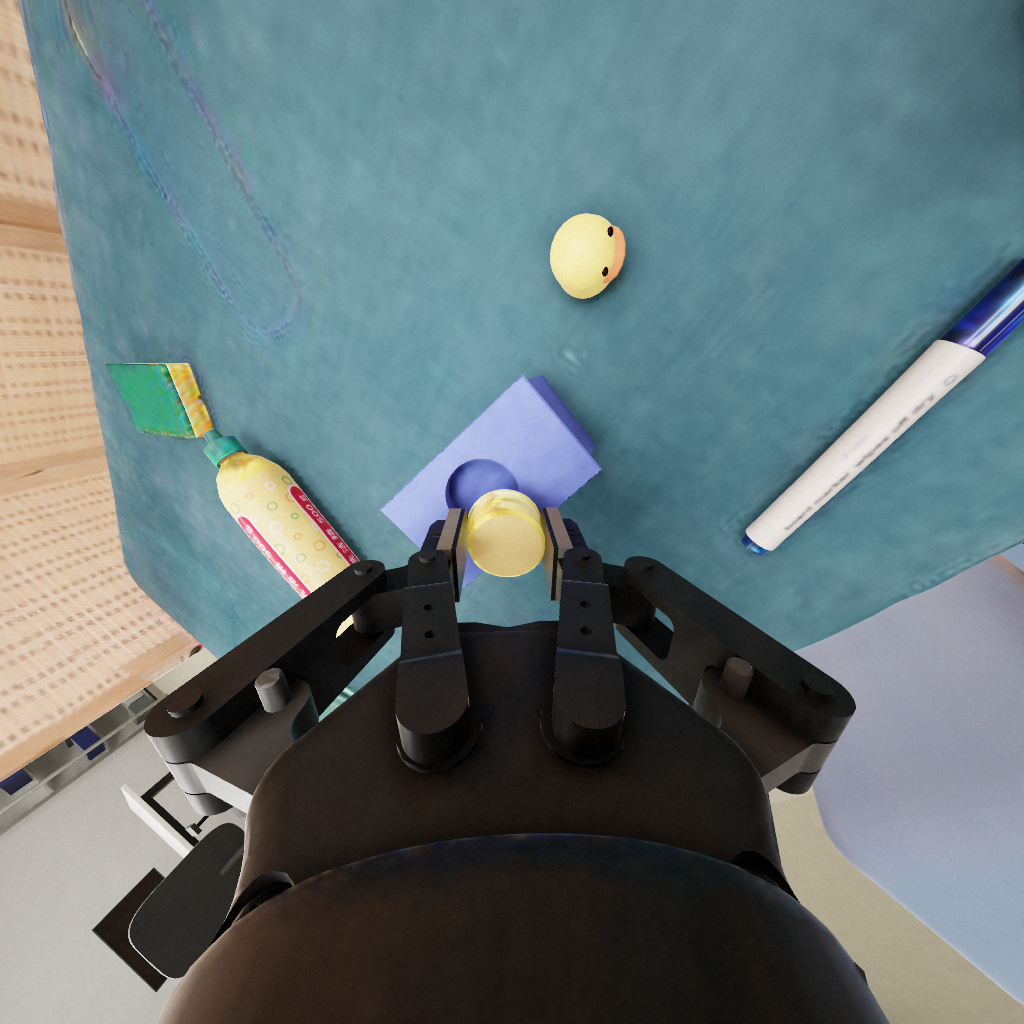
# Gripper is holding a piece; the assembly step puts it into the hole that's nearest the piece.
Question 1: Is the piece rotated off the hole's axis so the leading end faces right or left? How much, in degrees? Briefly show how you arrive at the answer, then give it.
Leading end at (504, 522)
20 mm back along its center line: (505, 543)
If it were straight, that would be at (505, 536)
The difference has a component of 0.5 px right
At about 2.48 px/mm, that's 0.5 / 2.48 = 0.2 mm
Its rear end leans asin(0.2 / 20) = 1° that way, so its leading end points left
=> left, 1°
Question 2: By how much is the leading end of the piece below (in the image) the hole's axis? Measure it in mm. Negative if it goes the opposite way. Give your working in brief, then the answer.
Leading end at (504, 522), hole at (482, 495)
Gap along the axis ≈ 9.1 mm
Pushed straight in, it lands at (504, 517)
Its miss has a component of 22.6 px toward the bottom of the picture
Scale that way ≈ 2.05 px/mm
Offset = 22.6 / 2.05 = 11.0 mm
=> 11.0
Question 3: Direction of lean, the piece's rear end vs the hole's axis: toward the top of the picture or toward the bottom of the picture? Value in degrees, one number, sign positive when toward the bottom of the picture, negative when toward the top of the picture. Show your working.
Leading end at (504, 522)
20 mm back along its center line: (505, 543)
If it were straight, that would be at (505, 536)
The difference has a component of 7.5 px toward the bottom of the picture
At about 2.35 px/mm, that's 7.5 / 2.35 = 3.2 mm
Its rear end leans asin(3.2 / 20) = 9° that way, so its leading end points toward the top of the picture
=> 9
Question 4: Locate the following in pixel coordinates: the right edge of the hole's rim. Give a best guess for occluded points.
(519, 494)
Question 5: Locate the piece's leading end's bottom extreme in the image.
(504, 554)
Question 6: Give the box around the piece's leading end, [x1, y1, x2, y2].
[468, 489, 540, 553]
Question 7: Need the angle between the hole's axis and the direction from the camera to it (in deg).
12°
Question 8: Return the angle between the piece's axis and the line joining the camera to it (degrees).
25°
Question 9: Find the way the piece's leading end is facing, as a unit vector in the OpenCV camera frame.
[-0.04, -0.40, 0.92]
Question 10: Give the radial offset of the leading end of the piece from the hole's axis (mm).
15.0 mm
